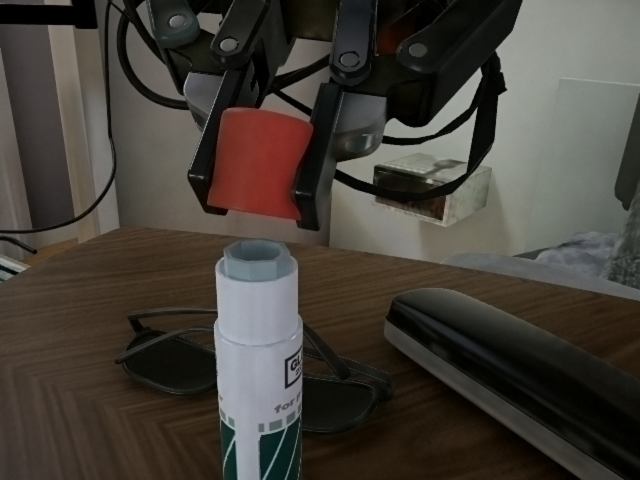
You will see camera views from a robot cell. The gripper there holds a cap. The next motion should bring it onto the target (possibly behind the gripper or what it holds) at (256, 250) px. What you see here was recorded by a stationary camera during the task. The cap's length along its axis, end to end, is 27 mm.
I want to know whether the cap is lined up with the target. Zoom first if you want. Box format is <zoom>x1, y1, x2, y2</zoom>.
<zoom>160, 70, 390, 300</zoom>
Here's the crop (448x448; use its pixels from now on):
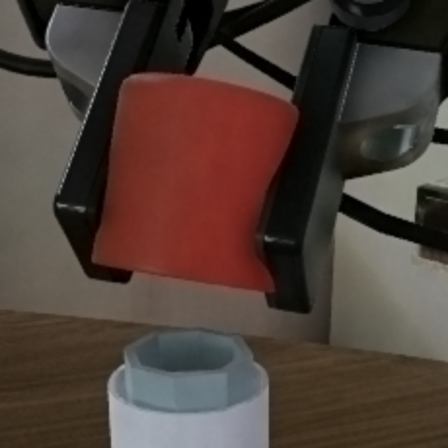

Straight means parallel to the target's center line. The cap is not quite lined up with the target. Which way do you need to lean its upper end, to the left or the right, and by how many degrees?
To the left, 10.9°

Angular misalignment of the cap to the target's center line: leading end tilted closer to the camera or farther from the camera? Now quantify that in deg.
17.9 deg closer

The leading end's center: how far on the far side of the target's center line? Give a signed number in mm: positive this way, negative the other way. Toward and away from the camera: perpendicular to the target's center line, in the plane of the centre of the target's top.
2.4
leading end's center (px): (184, 277)
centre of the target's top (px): (187, 351)
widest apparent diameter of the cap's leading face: 186 px
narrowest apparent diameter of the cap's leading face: 4 px
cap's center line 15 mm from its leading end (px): (201, 174)
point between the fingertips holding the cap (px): (185, 265)
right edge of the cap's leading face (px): (274, 292)
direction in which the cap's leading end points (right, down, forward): [-0.17, 0.98, 0.05]
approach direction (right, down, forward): [-0.02, 0.93, 0.38]
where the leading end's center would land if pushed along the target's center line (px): (186, 344)
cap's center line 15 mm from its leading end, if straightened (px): (181, 175)
